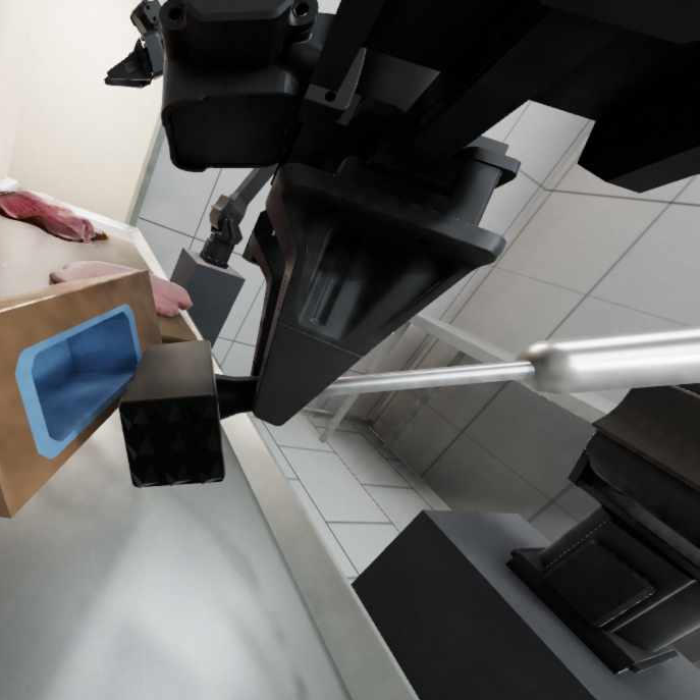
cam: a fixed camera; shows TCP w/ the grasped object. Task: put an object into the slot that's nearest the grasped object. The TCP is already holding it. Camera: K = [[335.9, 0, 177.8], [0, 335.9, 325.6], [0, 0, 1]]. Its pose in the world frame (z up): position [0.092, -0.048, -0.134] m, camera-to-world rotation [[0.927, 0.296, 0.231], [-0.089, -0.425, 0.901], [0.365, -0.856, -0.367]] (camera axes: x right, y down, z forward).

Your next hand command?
Tilt the object's back end 3° toward the bottom of the picture and 15° toward the viewer, pivoting on its leading end. Shift the object 15 mm toward the top of the picture and 4 mm toward the viewer. Then guide it straight in.
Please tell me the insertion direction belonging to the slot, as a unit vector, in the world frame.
[-0.76, 0.35, -0.54]
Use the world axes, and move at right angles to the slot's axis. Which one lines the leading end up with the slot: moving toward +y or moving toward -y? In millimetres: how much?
+y, 6 mm
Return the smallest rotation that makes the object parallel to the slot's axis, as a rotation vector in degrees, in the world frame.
[6, -6, -12]
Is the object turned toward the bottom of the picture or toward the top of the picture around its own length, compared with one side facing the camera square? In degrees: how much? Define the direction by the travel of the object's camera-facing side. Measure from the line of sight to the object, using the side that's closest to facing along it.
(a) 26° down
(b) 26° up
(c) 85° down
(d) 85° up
a
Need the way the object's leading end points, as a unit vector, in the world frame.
[-0.87, 0.12, -0.48]
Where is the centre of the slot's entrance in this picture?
(97, 365)
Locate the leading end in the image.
(140, 403)
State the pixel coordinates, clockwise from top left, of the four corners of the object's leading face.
(146, 344), (155, 402), (130, 491), (115, 405)
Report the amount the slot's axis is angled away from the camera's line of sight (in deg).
56°
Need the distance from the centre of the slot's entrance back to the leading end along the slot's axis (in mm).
17 mm
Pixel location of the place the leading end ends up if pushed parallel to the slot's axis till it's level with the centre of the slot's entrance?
(103, 403)
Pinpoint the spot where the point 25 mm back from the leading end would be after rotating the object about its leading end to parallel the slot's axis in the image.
(201, 402)
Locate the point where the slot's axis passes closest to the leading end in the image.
(134, 363)
